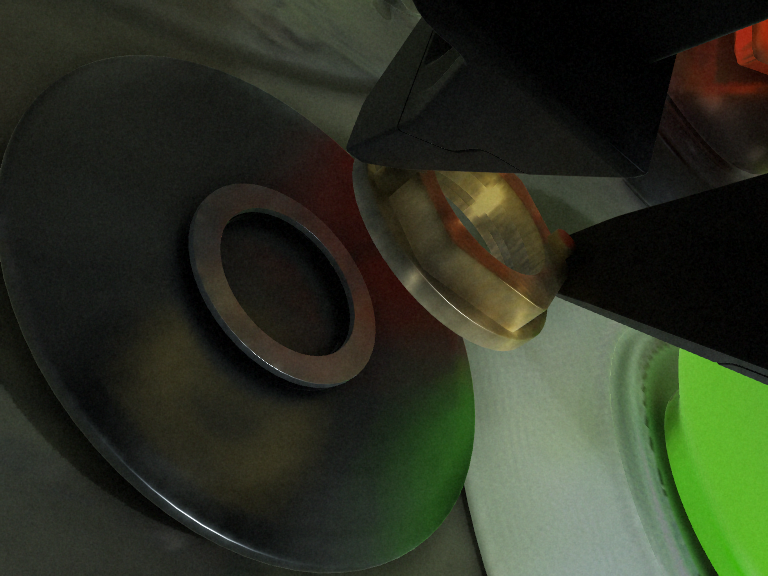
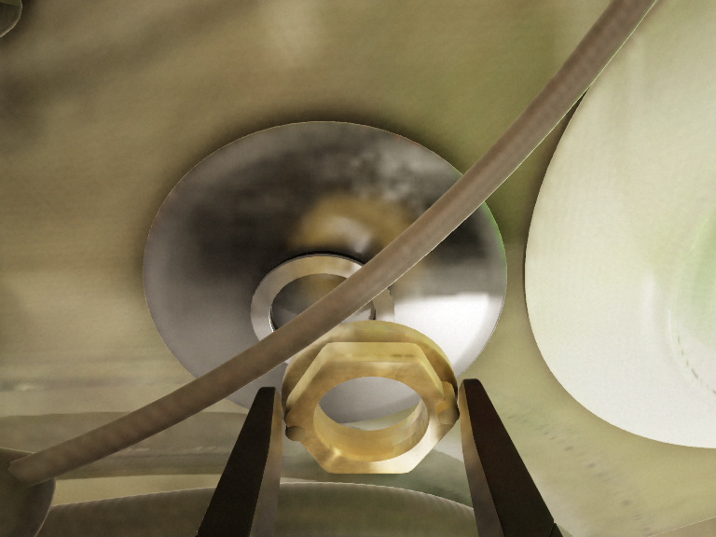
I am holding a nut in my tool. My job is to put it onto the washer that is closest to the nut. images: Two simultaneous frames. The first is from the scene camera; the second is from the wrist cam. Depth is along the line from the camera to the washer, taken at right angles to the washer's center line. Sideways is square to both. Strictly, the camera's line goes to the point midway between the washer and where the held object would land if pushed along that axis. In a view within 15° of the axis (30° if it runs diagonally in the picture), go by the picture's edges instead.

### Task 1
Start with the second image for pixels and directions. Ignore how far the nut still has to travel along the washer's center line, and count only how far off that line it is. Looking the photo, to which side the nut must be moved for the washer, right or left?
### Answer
Left
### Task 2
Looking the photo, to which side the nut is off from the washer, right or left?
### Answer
Right
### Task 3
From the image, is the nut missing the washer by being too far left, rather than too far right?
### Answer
No
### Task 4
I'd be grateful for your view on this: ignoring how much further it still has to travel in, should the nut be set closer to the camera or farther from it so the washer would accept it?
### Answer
closer
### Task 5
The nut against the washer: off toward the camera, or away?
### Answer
away
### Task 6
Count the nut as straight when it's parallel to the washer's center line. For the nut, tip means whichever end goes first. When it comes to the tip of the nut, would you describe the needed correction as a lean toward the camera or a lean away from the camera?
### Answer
Toward
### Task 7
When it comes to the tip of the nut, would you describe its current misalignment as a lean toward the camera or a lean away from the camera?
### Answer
Away
